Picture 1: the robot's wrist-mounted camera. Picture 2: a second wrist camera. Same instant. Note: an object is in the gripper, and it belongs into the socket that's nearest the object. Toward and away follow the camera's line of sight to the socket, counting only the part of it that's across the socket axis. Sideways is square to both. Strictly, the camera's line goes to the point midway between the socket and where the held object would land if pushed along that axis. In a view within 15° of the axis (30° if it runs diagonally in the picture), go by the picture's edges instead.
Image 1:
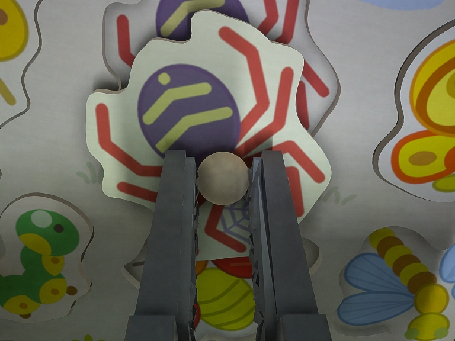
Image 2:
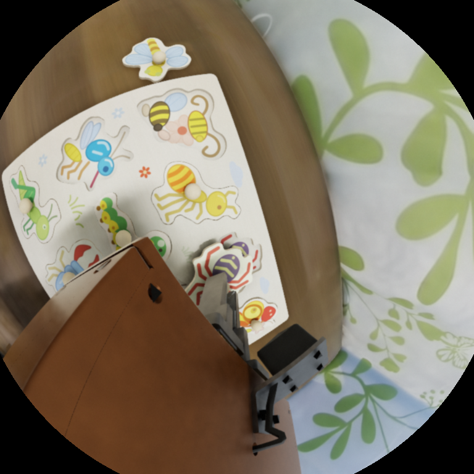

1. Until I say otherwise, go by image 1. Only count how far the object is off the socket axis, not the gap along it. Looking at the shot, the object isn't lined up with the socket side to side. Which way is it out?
Left
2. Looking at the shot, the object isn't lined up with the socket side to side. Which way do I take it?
Right
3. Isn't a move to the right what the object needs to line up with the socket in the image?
Yes
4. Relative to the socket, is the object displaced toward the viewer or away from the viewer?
Away from the viewer
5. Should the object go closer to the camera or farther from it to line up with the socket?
Closer
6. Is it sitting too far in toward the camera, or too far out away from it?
Too far out away from it
